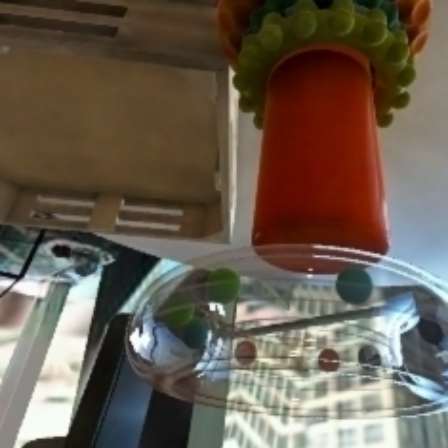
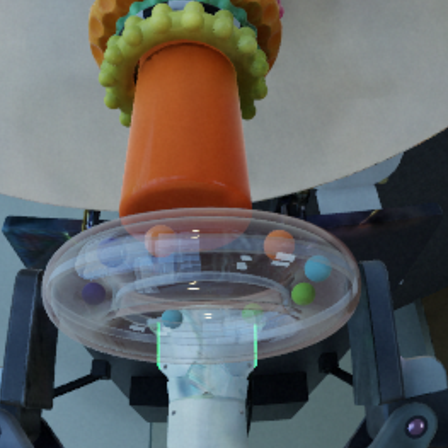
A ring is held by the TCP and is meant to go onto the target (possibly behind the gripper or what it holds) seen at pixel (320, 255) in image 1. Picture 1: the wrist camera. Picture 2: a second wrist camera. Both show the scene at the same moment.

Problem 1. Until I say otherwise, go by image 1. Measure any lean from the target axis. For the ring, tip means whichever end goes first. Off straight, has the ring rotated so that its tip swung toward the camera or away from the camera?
Away from the camera
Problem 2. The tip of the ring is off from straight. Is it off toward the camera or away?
away
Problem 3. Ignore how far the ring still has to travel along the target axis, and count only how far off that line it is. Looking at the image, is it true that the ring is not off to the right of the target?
Yes
